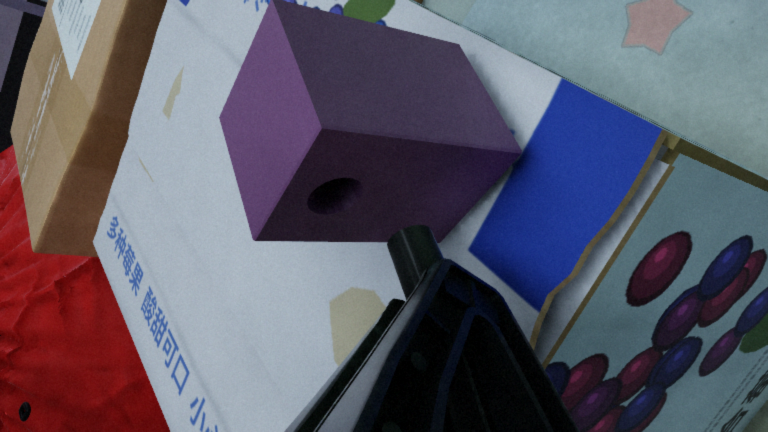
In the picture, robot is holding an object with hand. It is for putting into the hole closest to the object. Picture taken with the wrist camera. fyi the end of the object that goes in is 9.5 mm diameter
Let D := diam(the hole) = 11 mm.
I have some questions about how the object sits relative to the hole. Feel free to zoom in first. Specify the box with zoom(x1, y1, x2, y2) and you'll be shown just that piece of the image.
zoom(290, 70, 550, 330)
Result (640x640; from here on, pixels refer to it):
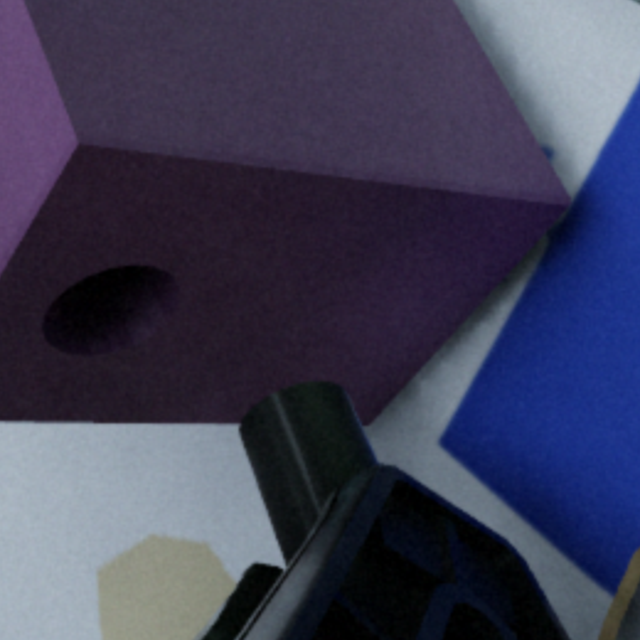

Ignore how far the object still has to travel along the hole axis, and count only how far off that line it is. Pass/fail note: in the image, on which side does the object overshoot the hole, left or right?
Right

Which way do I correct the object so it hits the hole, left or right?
left

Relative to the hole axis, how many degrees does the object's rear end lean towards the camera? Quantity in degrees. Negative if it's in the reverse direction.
0

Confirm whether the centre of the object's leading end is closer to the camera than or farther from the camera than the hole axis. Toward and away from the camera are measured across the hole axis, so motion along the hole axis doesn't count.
Farther

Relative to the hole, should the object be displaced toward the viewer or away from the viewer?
Toward the viewer
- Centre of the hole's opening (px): (112, 311)
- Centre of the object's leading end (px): (293, 414)
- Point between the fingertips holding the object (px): (357, 587)
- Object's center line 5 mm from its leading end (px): (314, 468)
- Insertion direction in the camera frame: [-0.33, -0.79, 0.51]
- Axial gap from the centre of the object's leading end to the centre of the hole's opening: 10 mm
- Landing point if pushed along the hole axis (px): (249, 312)
